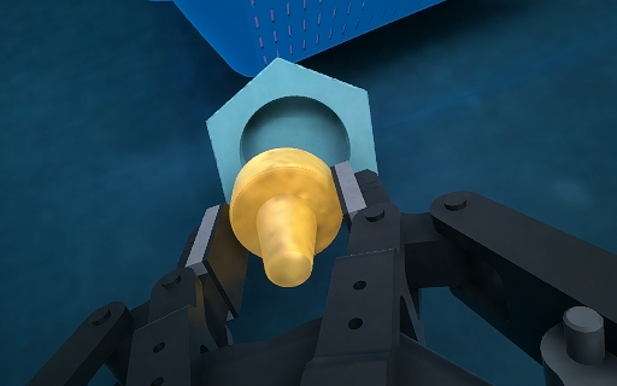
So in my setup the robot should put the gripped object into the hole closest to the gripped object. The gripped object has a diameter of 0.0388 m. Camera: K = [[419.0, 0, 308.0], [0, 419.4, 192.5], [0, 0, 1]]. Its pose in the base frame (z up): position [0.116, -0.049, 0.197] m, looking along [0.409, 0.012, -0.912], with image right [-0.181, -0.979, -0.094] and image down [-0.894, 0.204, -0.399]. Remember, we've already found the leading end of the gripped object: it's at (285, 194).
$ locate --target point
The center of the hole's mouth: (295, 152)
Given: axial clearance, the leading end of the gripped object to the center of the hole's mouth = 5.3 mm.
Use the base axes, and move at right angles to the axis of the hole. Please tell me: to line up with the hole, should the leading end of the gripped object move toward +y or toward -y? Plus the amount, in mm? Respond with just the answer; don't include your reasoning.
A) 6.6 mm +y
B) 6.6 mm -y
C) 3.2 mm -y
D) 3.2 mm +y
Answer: B

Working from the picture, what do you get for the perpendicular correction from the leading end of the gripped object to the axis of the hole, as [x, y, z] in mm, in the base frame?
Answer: [10.1, -6.6, 9.3]

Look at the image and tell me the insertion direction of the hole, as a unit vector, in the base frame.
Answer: [0.68, 0.00, -0.74]

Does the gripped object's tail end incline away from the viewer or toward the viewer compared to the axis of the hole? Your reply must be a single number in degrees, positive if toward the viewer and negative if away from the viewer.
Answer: -10.5

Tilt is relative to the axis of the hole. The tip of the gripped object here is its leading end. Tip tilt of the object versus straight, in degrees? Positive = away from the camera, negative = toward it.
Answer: -10.5°

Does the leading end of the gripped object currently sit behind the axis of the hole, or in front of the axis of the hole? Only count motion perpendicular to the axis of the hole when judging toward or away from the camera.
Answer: behind

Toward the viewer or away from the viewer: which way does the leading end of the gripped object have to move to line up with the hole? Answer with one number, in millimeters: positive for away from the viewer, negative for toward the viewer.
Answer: -14.6
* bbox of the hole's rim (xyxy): [239, 96, 350, 204]
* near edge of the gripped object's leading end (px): (283, 146)
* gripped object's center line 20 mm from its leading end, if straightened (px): (286, 213)
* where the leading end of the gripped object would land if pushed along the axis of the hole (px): (285, 189)
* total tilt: 10.5 degrees
